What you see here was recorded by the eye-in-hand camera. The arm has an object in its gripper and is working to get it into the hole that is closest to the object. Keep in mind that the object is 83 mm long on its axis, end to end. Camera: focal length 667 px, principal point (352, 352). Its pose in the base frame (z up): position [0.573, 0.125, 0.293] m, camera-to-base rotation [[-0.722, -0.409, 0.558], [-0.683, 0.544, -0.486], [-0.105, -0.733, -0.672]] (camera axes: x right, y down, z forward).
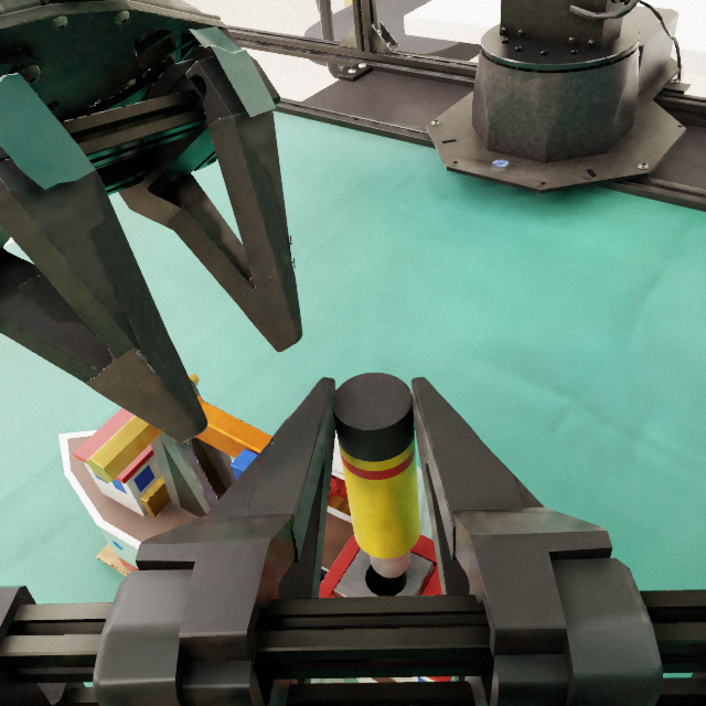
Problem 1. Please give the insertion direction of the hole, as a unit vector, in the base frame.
[0.00, 0.00, -1.00]
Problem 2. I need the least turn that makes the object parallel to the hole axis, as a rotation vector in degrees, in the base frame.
[-1, 0, 0]
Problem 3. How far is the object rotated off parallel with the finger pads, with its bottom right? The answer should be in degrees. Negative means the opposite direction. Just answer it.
2.0
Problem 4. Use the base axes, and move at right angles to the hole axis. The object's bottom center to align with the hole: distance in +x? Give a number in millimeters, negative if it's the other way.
-1
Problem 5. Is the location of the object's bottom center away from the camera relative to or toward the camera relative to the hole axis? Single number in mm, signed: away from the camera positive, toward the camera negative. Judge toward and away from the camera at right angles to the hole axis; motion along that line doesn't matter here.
4
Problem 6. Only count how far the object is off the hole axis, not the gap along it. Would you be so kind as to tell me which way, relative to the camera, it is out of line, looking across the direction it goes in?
Away from the camera
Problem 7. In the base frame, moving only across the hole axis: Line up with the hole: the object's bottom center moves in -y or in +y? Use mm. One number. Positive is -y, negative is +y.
-4
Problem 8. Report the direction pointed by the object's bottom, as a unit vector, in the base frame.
[-0.01, 0.01, -1.00]
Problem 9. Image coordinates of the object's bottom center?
(390, 563)
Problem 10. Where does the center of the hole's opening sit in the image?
(386, 577)
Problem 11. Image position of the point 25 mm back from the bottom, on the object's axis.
(386, 522)
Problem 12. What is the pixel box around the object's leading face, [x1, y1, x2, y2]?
[372, 547, 409, 579]
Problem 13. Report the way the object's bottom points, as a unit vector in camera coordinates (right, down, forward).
[0.10, 0.74, 0.66]
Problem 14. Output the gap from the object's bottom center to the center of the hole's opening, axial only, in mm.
2
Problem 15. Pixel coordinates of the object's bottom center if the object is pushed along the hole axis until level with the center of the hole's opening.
(391, 566)
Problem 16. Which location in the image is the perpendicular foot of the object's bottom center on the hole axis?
(385, 574)
